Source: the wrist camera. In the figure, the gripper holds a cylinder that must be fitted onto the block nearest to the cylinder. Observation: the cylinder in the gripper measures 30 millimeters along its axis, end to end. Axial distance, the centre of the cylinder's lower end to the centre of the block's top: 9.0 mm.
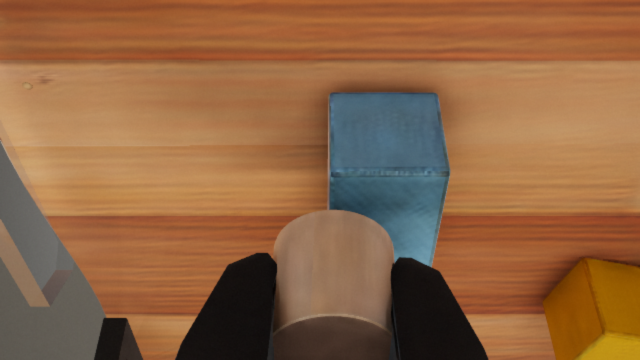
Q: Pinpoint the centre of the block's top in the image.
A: [382, 250]
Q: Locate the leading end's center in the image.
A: [333, 250]
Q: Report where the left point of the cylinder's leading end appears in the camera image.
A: [274, 251]
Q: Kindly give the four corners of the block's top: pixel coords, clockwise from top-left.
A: [328, 172], [452, 172], [424, 310], [327, 311]
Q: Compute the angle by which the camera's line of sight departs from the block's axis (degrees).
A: 54.0
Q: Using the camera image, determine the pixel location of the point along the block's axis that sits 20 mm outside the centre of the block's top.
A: [387, 316]
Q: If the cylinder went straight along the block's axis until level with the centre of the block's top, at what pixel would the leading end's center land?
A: [333, 221]
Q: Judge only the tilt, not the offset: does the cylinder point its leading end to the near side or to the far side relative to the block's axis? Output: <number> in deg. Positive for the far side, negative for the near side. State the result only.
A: +5.7
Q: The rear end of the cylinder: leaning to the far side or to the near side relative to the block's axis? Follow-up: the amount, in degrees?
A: 5.7° to the near side
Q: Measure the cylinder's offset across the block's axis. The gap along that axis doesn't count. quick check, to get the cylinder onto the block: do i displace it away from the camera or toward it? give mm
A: away from the camera, 13 mm
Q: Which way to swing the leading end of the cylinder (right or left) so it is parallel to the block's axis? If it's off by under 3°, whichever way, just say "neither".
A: neither
